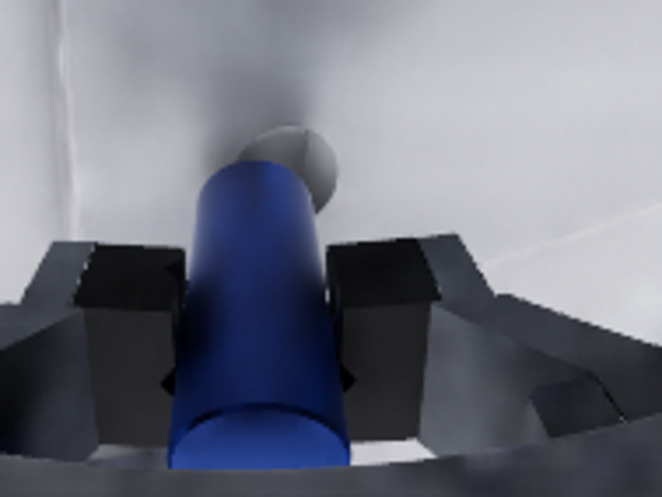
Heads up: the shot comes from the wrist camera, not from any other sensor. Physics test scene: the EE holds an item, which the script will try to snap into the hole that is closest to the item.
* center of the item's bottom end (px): [254, 208]
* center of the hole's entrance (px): [285, 179]
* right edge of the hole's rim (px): [338, 172]
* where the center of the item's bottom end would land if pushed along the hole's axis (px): [241, 191]

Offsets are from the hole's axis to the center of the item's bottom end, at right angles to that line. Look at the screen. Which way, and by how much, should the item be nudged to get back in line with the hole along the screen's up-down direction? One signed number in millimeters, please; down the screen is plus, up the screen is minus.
-1 mm

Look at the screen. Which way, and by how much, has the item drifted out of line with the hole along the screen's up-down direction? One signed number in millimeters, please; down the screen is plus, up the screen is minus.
+1 mm

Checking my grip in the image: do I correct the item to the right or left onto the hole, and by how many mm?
Right, 7 mm

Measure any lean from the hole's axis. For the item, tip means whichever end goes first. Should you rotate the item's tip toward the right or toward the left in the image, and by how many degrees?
Toward the left, 16°

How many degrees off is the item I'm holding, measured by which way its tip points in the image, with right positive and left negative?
16°

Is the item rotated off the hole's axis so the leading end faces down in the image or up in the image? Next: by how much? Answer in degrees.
5° up

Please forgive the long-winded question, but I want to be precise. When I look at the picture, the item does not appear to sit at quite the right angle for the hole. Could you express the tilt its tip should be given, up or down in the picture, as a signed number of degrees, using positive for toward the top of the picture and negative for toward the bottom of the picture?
-5°
